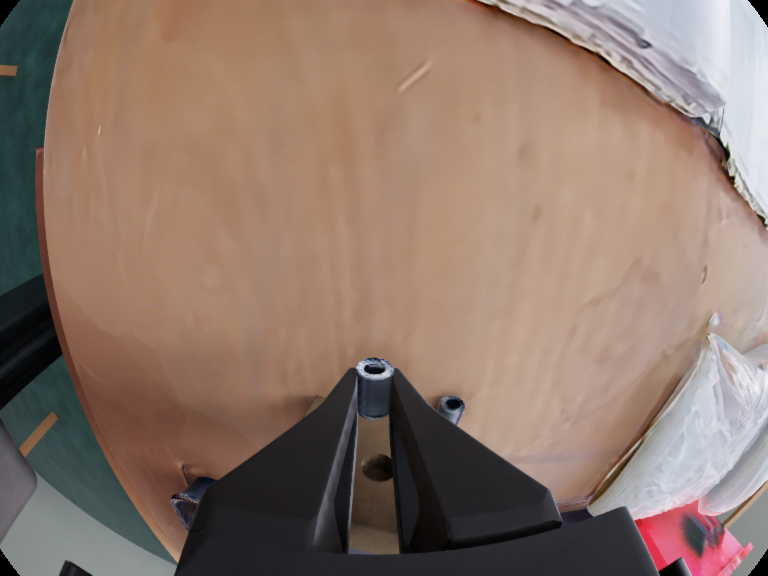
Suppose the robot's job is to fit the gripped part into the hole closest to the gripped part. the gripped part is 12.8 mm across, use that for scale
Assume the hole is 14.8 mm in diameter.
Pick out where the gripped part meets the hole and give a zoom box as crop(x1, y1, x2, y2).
crop(320, 340, 500, 520)
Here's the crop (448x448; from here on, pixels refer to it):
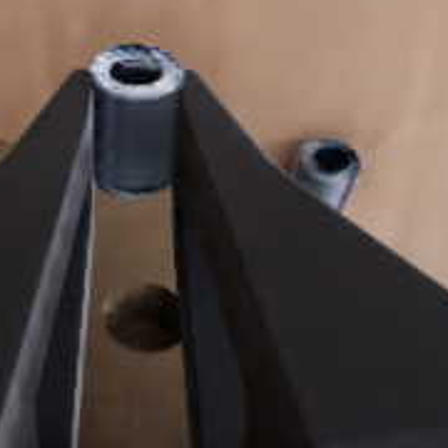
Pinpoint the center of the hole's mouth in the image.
(146, 316)
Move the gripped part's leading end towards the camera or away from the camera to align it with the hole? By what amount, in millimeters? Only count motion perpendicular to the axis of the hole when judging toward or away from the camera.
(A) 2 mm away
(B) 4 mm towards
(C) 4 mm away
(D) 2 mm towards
B
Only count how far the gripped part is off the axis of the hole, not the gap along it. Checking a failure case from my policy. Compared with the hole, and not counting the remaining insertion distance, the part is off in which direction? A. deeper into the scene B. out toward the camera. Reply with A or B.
A
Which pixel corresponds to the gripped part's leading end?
(133, 171)
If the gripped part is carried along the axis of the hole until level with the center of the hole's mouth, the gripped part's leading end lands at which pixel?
(112, 290)
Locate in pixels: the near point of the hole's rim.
(139, 351)
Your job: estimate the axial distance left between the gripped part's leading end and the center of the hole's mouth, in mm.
29 mm
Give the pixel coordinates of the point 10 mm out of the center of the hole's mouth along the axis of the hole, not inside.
(155, 280)
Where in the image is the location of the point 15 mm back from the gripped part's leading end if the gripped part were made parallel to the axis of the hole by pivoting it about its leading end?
(147, 91)
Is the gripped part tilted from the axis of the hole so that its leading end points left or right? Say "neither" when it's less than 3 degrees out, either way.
right
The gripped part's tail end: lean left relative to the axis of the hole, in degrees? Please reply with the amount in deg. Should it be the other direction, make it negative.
6
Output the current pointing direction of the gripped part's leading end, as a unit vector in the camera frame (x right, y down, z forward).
[-0.03, 0.93, 0.36]
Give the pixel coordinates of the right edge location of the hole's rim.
(191, 324)
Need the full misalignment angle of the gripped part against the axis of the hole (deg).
6 degrees
